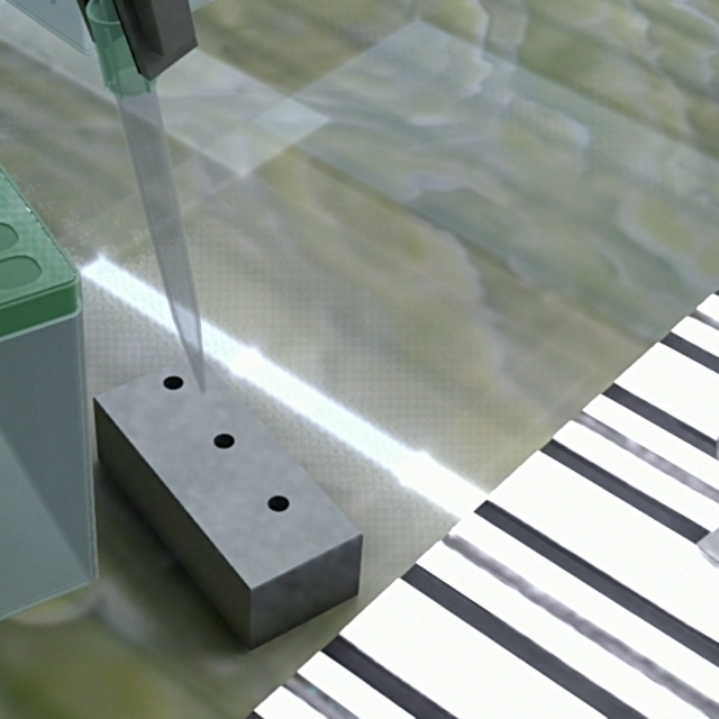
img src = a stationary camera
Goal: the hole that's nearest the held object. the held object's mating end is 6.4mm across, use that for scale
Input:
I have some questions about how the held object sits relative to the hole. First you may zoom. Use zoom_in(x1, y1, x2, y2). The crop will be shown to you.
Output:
zoom_in(90, 330, 260, 500)
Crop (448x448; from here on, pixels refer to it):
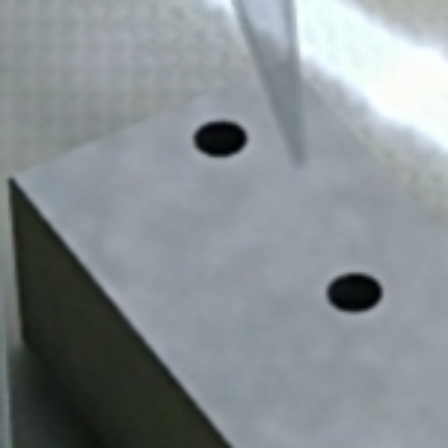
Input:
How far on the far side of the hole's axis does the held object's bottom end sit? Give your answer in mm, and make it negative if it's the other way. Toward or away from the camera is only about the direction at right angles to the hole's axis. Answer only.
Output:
-3
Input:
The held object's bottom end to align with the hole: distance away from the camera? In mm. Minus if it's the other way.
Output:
3
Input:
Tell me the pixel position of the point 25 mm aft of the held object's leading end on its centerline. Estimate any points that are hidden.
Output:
(269, 26)
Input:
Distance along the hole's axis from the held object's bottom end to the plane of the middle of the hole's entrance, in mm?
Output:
26 mm
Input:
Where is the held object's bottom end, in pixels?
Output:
(300, 164)
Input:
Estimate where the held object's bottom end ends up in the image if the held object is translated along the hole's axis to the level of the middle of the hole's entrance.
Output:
(303, 312)
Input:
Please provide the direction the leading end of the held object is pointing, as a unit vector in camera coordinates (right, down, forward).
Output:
[0.08, 0.66, 0.75]
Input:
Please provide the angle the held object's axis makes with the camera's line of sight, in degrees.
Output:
41 deg
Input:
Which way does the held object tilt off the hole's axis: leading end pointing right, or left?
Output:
right
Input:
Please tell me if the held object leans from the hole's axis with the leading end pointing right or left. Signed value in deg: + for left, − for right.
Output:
-8
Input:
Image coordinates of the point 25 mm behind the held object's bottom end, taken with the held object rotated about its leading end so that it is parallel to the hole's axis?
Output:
(297, 11)
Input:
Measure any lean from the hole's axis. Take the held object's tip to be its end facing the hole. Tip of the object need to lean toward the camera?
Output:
Yes
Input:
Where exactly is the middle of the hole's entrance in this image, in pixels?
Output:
(354, 292)
